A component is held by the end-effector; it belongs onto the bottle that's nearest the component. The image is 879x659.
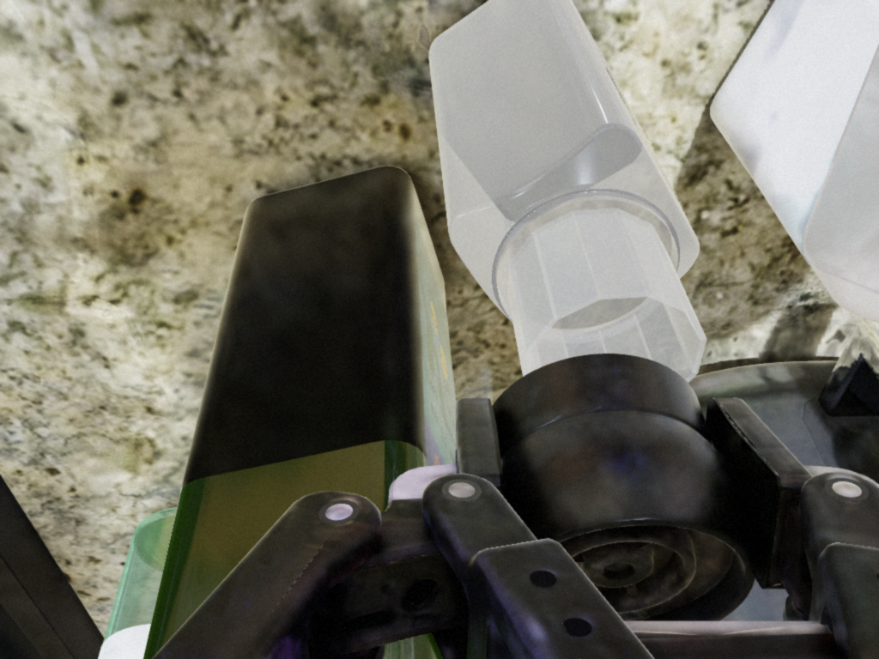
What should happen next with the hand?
Swing the component's rear end 2° right, pivoting on its leading end. Move the component 9 mm right and 5 mm toward the camera. Then push it straight on.
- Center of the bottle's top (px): (614, 362)
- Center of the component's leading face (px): (590, 428)
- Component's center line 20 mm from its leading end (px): (605, 505)
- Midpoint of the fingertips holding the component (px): (595, 431)
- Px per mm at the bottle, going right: 4.5
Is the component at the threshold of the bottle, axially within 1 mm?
No
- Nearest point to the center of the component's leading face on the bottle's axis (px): (627, 404)
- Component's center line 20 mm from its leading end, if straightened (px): (609, 504)
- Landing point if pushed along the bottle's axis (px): (579, 386)
